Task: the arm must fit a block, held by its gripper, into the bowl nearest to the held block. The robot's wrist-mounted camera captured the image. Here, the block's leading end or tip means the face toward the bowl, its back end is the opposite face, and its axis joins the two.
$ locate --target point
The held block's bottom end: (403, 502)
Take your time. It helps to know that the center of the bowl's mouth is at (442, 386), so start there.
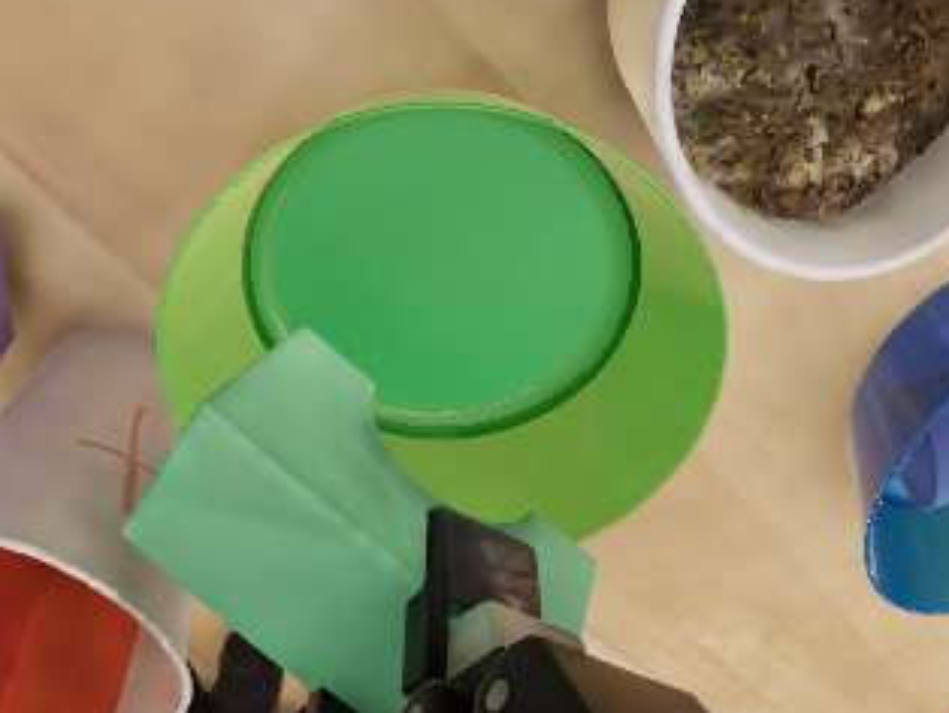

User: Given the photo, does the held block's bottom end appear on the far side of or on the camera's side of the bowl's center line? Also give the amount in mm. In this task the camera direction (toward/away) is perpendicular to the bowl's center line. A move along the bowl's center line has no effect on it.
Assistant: Far side, 18 mm
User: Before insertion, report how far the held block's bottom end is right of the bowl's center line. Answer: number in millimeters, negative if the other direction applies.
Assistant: -7
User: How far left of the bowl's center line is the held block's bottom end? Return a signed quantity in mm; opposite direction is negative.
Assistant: 7
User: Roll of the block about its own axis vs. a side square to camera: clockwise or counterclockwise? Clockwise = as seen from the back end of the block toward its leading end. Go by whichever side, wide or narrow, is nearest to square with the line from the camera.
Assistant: Clockwise
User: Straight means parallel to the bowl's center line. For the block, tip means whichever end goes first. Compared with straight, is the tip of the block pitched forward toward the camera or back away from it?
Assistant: The tip is pitched back away from the camera.
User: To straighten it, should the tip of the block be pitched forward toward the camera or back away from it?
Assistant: The tip should be pitched forward toward the camera.
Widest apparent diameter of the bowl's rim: 561 px
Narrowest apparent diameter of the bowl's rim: 458 px
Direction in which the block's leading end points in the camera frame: [0.29, -0.30, 0.91]
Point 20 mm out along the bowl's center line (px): (442, 452)
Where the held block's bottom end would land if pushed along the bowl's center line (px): (405, 450)
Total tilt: 21.1°
